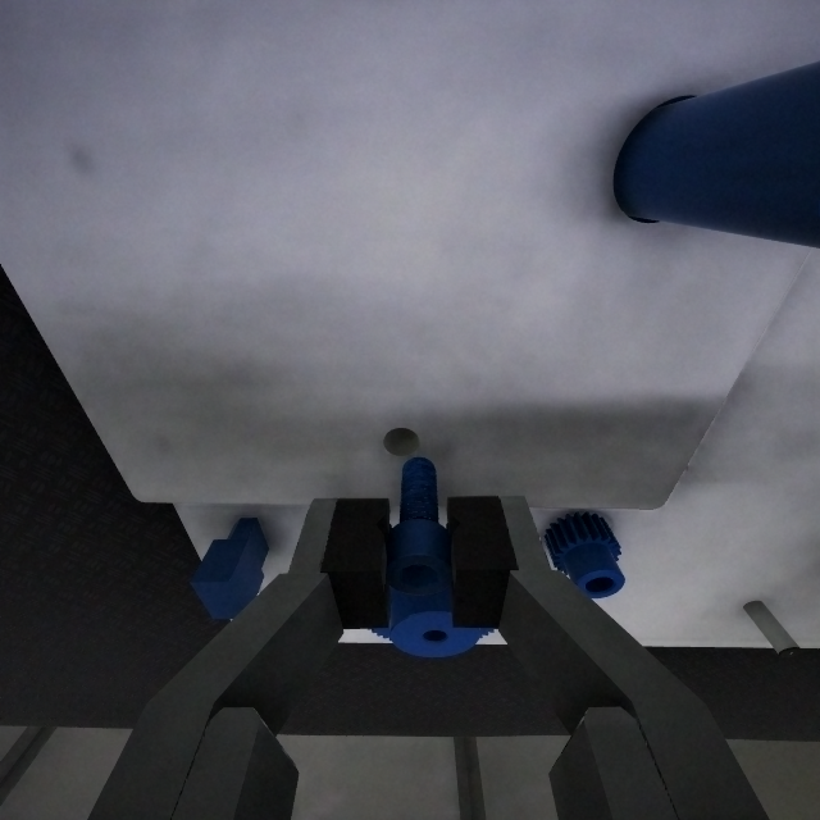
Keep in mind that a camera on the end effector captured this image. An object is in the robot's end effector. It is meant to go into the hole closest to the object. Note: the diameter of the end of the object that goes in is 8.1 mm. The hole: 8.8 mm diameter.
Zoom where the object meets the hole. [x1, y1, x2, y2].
[310, 400, 500, 590]
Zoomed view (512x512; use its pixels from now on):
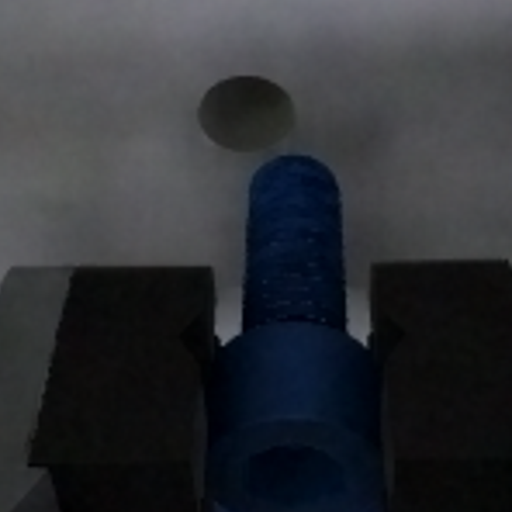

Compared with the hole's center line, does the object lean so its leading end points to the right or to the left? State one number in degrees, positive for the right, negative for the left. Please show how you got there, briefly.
Leading end at (294, 189)
20 mm back along its center line: (294, 378)
If it were straight, that would be at (298, 377)
The difference has a component of 4.3 px to the left
At about 13.73 px/mm, that's 4.3 / 13.73 = 0.3 mm
Its back end leans asin(0.3 / 20) = 1° that way, so its leading end points to the right
So: 1

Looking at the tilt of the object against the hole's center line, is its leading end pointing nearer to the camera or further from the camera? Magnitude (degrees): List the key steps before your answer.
Leading end at (294, 189)
20 mm back along its center line: (294, 378)
If it were straight, that would be at (298, 377)
The difference has a component of 1.7 px further from the camera
At about 8.83 px/mm, that's 1.7 / 8.83 = 0.2 mm
Its back end leans asin(0.2 / 20) = 1° that way, so its leading end points nearer to the camera
So: nearer, 1°

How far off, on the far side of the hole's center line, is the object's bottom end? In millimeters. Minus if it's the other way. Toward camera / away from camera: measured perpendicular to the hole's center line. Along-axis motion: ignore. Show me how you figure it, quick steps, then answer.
Leading end at (294, 189), hole at (246, 116)
Gap along the axis ≈ 6.2 mm
Pushed straight in, it lands at (293, 144)
Its miss has a component of 28.3 px further from the camera
Scale that way ≈ 8.26 px/mm
Offset = 28.3 / 8.26 = 3.4 mm
So: 3.4
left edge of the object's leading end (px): (248, 188)
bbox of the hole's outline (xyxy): [199, 77, 294, 152]
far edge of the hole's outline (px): (247, 153)
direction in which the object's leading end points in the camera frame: [0.02, -0.55, 0.83]
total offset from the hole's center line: 5.6 mm
